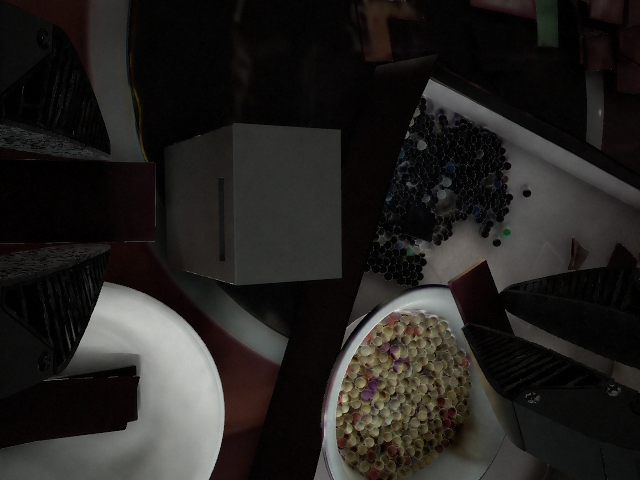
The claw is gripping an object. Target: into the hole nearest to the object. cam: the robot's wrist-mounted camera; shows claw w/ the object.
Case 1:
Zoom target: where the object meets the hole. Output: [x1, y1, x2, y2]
[0, 10, 370, 380]
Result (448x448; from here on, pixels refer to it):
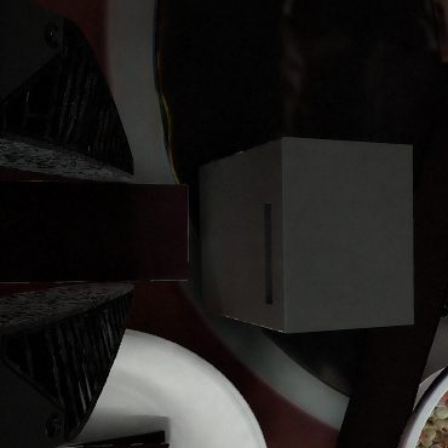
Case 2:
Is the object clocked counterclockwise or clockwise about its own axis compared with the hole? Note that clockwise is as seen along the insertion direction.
Clockwise
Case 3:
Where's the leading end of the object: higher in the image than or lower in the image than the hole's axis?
Higher
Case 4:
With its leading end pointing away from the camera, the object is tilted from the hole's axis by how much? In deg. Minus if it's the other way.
-8
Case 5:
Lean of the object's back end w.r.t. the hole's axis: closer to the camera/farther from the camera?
Farther
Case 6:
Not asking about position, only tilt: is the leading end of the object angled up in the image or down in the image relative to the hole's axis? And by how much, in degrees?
1° down
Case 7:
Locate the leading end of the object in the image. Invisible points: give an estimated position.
(188, 232)
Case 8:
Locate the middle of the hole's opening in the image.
(268, 253)
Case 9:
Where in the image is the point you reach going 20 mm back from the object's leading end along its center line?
(109, 232)
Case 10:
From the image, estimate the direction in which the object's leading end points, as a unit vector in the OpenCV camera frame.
[0.93, -0.01, 0.37]
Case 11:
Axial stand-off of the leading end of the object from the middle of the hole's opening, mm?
22 mm
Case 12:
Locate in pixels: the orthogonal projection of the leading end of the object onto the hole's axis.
(191, 255)
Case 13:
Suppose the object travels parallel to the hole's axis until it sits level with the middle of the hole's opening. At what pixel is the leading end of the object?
(264, 232)
